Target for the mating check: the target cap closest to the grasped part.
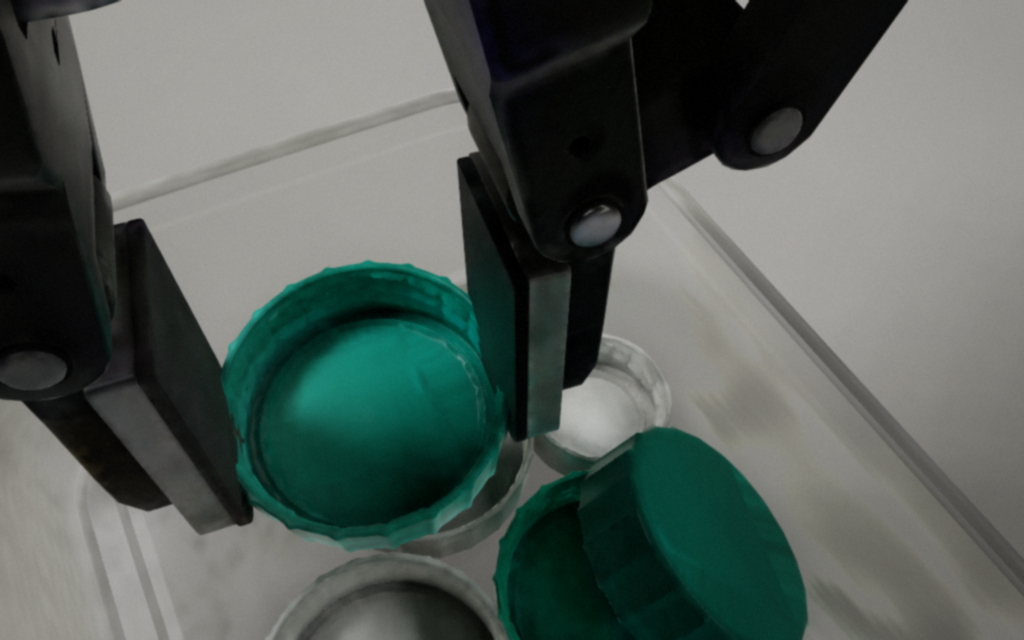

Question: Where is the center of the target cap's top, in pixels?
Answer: (424, 431)
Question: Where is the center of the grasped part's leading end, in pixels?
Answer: (375, 419)
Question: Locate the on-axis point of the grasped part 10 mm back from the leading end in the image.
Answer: (366, 391)
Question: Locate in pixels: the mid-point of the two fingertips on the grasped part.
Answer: (375, 417)
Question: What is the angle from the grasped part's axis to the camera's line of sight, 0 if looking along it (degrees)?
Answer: 24
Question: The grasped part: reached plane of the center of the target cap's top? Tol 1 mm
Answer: No
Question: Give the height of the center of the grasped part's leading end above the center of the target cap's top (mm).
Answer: 20.6
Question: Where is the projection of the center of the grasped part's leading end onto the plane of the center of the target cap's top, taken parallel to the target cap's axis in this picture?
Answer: (385, 475)
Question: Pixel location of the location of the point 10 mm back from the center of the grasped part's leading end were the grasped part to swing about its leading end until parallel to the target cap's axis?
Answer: (368, 386)
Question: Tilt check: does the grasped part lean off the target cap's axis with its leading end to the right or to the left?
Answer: Right
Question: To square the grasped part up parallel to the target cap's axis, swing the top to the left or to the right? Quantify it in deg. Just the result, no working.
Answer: 2 degrees right
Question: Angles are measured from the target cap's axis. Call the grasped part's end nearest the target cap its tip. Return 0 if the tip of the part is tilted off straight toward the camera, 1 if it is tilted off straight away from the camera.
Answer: 1
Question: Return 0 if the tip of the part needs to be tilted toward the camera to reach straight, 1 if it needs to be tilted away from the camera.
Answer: 0
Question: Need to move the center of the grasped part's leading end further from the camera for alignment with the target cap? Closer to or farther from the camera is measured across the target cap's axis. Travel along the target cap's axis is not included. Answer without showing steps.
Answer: Yes
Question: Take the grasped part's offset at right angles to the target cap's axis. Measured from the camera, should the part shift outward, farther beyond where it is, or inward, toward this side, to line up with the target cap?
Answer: Outward
